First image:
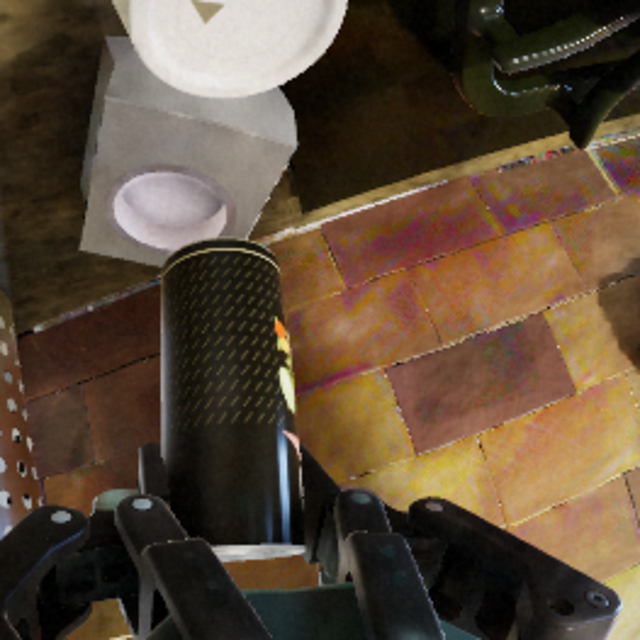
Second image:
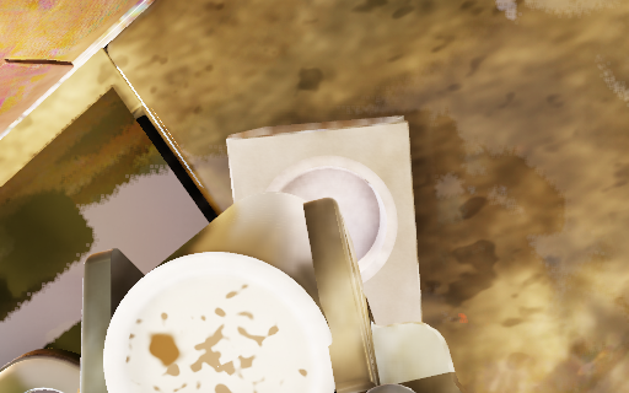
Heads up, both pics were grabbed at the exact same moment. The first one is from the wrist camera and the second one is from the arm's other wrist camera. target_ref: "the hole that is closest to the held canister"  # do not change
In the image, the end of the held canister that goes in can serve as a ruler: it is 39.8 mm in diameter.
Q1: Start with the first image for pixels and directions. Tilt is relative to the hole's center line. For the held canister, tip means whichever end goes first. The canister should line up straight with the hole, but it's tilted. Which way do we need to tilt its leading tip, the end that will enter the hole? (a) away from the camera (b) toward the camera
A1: a

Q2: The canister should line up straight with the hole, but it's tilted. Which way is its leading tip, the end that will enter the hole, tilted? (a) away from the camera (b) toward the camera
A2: b

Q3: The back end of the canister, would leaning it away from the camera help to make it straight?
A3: No

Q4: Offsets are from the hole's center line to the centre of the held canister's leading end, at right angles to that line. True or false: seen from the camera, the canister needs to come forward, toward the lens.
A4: True

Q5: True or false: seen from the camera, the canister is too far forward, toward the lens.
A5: False

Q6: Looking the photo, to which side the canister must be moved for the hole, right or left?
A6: Left

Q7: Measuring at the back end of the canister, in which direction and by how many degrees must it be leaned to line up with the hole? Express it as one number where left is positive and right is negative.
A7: +7°

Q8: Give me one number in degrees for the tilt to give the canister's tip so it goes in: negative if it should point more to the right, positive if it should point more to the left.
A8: -7°

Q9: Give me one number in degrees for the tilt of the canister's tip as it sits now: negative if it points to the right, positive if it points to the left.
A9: +7°
